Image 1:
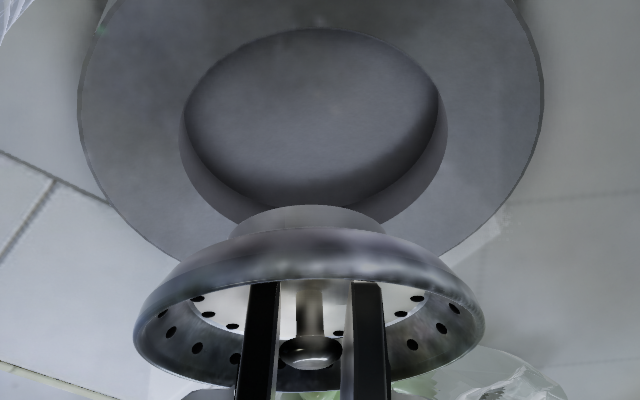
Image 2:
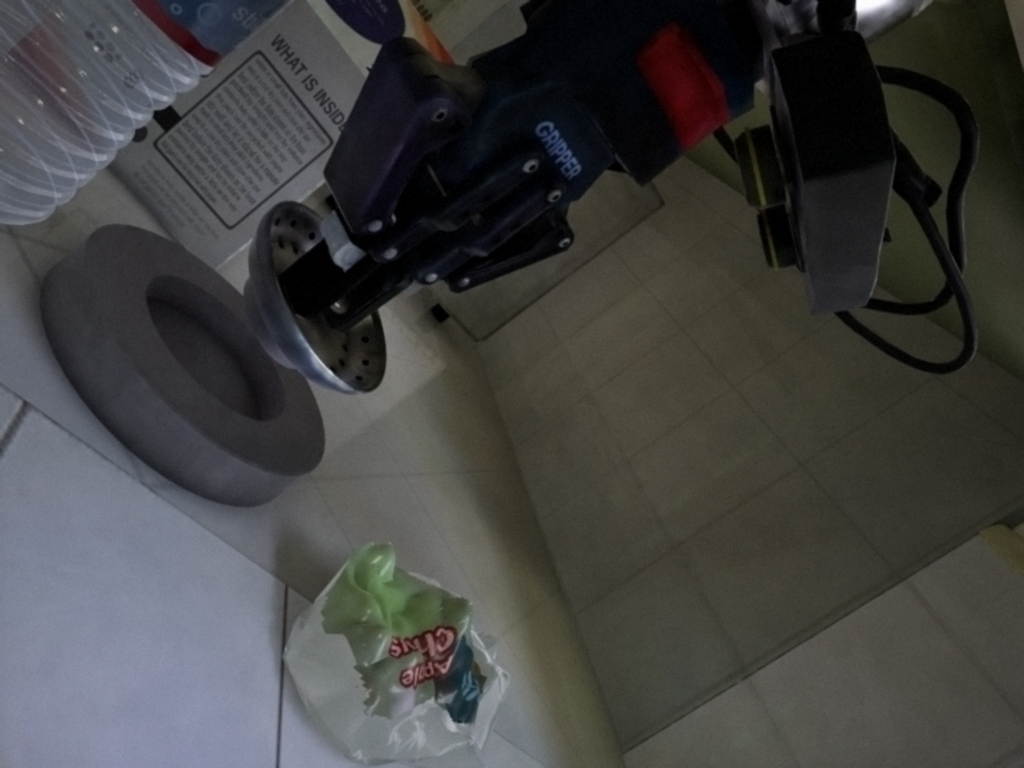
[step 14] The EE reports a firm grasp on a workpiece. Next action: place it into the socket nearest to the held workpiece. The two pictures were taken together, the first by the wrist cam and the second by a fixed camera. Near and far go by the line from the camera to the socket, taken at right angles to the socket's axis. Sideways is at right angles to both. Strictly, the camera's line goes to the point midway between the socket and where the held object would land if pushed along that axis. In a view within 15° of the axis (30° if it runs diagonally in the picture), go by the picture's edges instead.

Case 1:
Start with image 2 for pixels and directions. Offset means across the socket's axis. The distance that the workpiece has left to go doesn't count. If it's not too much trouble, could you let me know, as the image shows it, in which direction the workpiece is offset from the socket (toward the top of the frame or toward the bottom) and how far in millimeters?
Toward the bottom of the frame, 5 mm
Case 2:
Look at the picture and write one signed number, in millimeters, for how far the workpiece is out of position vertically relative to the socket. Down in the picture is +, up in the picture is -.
+5 mm
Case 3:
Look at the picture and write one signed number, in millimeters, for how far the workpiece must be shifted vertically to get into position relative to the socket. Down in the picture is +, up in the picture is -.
-5 mm
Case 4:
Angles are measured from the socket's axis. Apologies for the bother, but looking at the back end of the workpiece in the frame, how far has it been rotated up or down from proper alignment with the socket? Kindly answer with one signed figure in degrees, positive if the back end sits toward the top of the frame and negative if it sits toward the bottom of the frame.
-13°
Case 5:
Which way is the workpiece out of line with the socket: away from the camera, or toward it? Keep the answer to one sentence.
It is out of line toward the camera.
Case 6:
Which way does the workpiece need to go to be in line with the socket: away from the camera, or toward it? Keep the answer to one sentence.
It needs to go away from the camera.
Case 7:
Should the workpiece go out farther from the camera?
Yes
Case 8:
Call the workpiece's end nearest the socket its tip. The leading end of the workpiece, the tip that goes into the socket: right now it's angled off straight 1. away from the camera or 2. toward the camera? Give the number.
1
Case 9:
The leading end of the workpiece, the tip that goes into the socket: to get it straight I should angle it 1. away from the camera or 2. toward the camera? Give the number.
2
